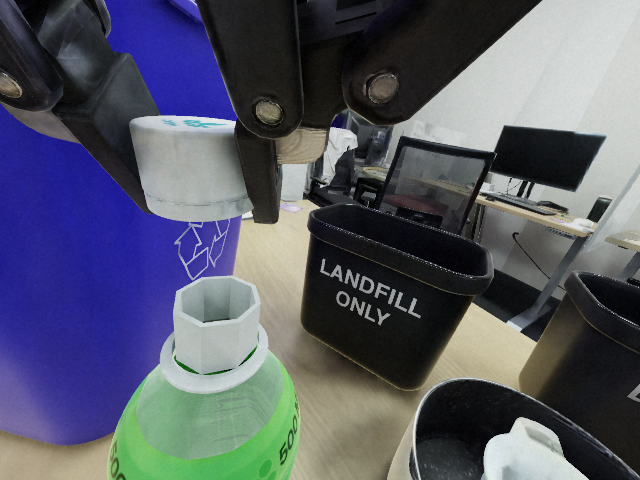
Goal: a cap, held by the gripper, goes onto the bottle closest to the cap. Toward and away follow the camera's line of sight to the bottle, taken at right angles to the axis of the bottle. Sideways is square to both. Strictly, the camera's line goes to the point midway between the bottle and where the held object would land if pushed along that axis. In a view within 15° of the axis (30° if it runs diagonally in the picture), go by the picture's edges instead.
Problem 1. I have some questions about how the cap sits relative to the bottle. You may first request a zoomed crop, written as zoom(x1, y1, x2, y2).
zoom(80, 20, 380, 320)
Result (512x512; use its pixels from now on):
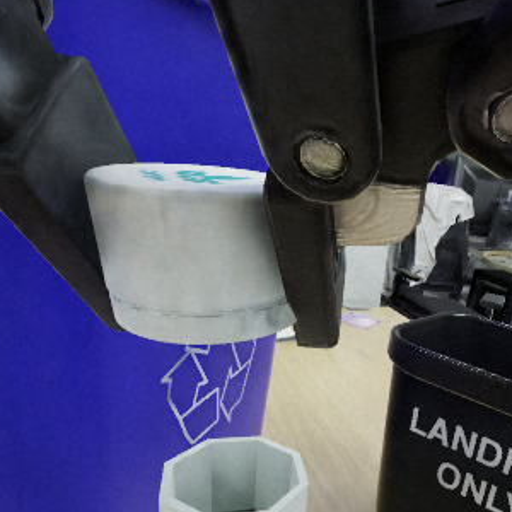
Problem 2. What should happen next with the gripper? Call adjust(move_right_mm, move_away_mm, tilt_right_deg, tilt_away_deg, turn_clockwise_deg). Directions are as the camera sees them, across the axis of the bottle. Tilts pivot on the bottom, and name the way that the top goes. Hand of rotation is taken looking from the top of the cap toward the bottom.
adjust(3.5, -13.1, 6, 4, 0)
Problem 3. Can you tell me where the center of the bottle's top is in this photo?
(237, 473)
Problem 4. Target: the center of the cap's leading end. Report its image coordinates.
(217, 307)
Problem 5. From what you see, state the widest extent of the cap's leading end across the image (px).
190 px
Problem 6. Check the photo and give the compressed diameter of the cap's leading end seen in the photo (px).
65 px
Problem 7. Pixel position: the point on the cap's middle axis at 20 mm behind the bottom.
(202, 182)
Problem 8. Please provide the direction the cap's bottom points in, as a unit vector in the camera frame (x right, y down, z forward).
[-0.10, 0.86, 0.49]
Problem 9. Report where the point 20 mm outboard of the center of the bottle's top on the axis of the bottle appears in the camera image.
(239, 368)
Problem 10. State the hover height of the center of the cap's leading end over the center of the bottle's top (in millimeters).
25 mm
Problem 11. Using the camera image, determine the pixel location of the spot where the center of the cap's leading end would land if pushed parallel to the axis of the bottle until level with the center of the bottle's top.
(217, 433)
